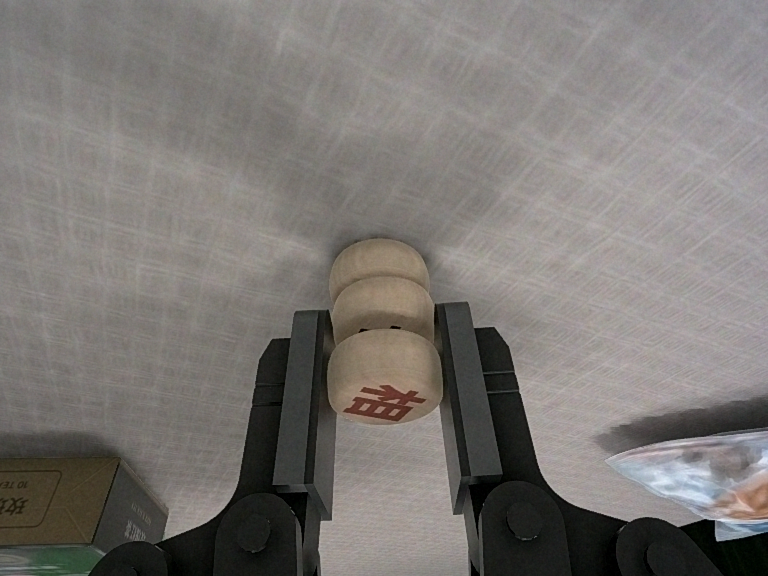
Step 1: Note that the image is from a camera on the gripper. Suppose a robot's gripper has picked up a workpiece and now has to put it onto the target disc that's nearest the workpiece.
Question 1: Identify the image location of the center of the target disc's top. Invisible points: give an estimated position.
(385, 342)
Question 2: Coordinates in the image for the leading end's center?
(384, 357)
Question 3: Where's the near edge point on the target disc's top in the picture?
(383, 312)
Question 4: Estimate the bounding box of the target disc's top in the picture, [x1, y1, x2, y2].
[334, 312, 435, 368]
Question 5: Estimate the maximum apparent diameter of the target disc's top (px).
101
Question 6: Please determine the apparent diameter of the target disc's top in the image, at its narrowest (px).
55
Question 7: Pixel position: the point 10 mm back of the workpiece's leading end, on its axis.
(385, 399)
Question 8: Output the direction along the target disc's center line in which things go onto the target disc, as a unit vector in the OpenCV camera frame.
[-0.04, -0.78, 0.63]
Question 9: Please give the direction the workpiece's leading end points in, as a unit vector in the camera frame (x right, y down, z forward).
[-0.04, -0.76, 0.64]
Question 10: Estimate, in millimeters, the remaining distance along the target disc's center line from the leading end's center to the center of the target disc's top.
5.3 mm
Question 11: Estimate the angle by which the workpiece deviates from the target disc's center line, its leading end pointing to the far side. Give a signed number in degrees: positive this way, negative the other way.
1
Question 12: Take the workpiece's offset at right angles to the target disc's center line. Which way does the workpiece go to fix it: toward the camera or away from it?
Away from the camera, 2.5 mm.
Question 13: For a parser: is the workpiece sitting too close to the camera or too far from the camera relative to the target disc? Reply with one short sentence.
It is too close to the camera.
